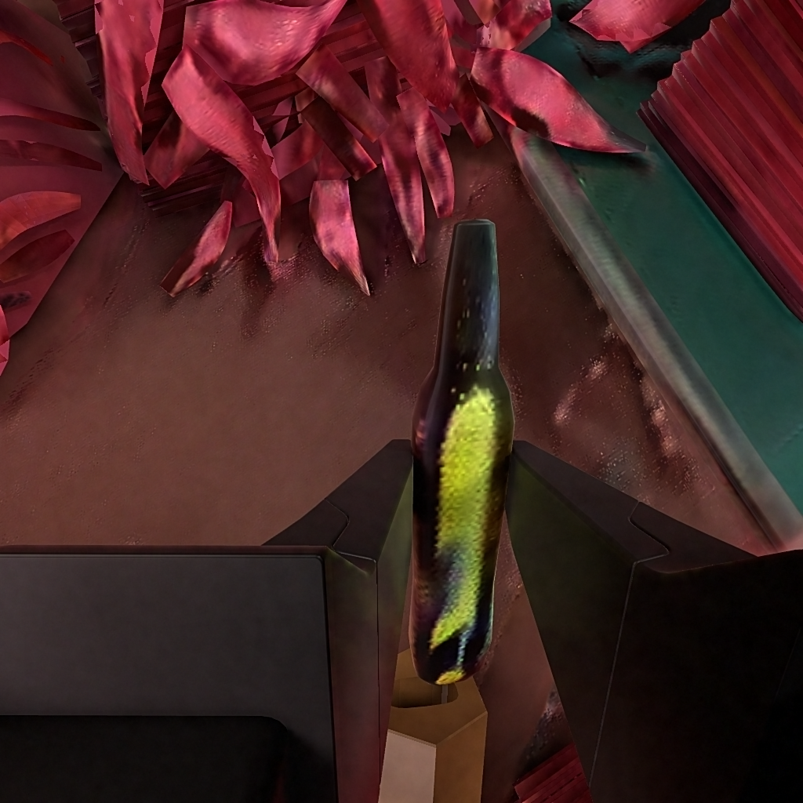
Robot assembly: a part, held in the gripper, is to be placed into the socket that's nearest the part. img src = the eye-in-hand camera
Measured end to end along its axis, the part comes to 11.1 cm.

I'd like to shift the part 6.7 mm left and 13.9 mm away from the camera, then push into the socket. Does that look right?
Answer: No. Tilt the part's tail end 18.2° away from the camera, pivoting on its leading end. Then make that move, and push it straight in.
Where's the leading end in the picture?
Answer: (447, 675)
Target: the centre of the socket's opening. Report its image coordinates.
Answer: (421, 690)
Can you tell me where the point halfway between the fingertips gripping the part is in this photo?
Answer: (447, 464)
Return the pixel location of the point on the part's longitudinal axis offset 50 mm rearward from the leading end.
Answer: (457, 526)
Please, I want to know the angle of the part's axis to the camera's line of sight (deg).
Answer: 33.6°
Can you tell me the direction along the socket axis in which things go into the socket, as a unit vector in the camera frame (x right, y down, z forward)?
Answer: [-0.04, 0.98, 0.21]
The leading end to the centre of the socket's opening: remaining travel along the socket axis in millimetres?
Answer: 16.8 mm
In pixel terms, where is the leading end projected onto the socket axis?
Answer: (423, 638)
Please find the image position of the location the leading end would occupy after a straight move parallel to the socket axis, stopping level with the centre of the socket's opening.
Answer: (443, 732)
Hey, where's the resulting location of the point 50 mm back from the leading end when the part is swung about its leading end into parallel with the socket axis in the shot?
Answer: (459, 488)
